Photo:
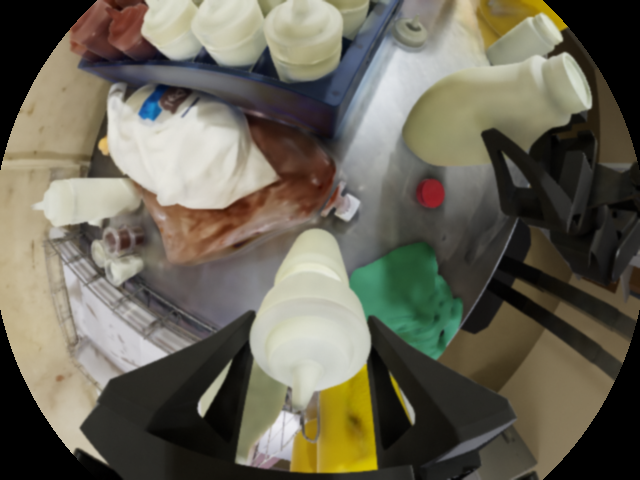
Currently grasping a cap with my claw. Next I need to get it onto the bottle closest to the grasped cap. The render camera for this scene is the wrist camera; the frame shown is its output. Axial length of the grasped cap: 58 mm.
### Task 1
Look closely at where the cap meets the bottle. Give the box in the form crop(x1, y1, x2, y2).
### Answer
crop(170, 220, 430, 480)
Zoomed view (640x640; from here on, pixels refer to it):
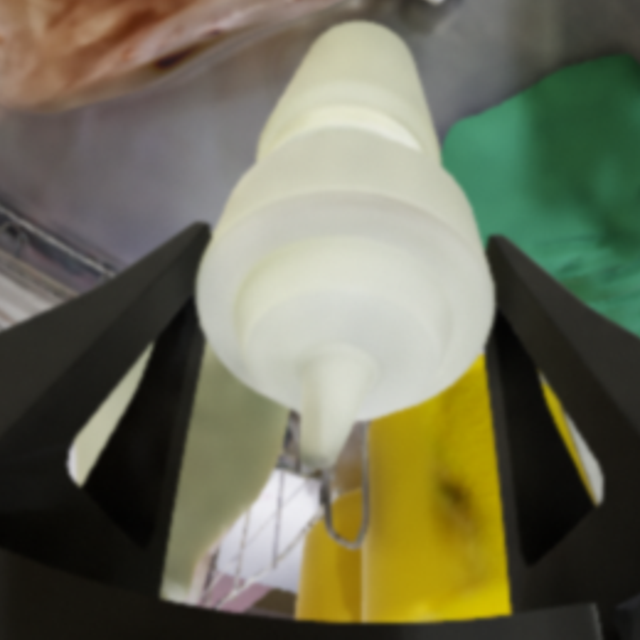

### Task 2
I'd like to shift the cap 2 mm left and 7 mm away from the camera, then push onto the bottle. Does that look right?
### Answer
Yes. It's already straight, so go ahead.
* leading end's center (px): (348, 251)
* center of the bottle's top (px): (343, 211)
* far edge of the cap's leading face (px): (338, 345)
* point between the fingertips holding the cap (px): (348, 255)
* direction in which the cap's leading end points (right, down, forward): [0.00, -0.20, 0.98]
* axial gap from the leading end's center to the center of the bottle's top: 32 mm
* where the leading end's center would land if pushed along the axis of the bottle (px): (354, 187)
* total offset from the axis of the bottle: 8 mm
